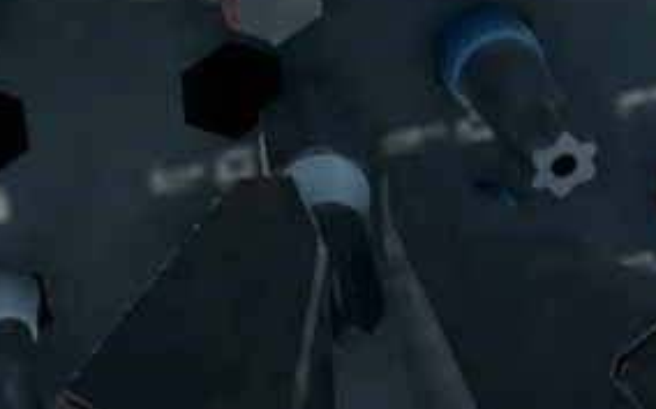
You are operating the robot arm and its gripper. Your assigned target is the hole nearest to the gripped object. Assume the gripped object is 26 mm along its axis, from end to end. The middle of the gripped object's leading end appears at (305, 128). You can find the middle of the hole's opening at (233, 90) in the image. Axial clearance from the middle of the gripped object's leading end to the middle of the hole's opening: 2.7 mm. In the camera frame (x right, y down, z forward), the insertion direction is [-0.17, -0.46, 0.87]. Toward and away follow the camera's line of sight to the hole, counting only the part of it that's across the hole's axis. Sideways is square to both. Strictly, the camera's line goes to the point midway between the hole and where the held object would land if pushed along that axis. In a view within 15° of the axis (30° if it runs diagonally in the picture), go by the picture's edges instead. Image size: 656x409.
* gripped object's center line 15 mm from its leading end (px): (330, 240)
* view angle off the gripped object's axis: 27 deg
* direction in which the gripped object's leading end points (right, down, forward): [0.00, -0.37, 0.93]
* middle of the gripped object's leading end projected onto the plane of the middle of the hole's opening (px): (295, 107)
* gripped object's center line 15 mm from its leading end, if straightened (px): (370, 259)

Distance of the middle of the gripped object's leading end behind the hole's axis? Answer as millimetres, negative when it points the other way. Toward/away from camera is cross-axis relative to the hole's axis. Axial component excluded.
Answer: 3.4

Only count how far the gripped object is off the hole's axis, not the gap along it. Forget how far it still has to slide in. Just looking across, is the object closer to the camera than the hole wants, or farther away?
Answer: farther away

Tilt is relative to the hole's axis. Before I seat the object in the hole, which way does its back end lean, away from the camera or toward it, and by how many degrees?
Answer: Toward the camera, by 9 degrees.

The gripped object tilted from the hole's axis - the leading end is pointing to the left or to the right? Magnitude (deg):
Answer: right, 7 deg
